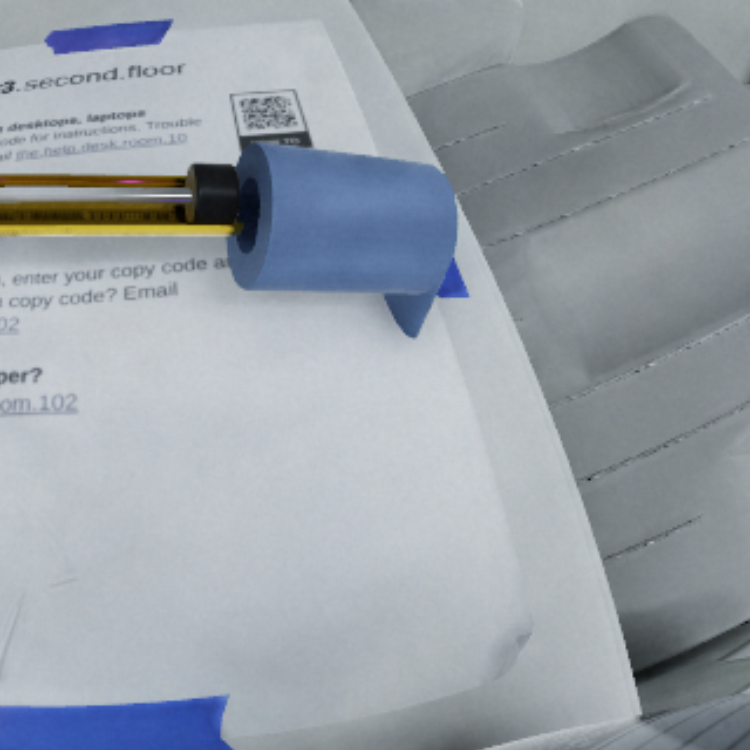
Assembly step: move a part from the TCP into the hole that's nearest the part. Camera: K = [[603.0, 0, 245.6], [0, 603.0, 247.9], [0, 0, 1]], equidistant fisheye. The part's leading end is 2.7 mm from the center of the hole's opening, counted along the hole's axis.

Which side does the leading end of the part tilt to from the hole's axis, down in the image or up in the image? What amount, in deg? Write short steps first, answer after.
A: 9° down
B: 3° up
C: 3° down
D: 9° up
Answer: Leading end at (236, 200)
50 mm back along its center line: (25, 198)
If it were straight, that would be at (25, 186)
The difference has a component of 12.1 px down in the image
At about 4.42 px/mm, that's 12.1 / 4.42 = 2.7 mm
Its rear end leans asin(2.7 / 50) = 3° that way, so its leading end points up in the image
=> B

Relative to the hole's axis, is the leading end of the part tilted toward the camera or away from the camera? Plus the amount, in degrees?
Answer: toward, 1°

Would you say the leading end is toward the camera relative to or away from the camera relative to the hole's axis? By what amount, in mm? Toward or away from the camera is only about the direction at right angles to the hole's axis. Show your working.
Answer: Leading end at (236, 200), hole at (246, 215)
Gap along the axis ≈ 2.7 mm
Pushed straight in, it lands at (246, 201)
Its miss has a component of 1.2 px away from the camera
Scale that way ≈ 1.28 px/mm
Offset = 1.2 / 1.28 = 0.9 mm
=> away, 0.9 mm
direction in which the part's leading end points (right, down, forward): [0.96, 0.00, 0.29]
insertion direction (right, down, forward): [0.95, 0.05, 0.31]
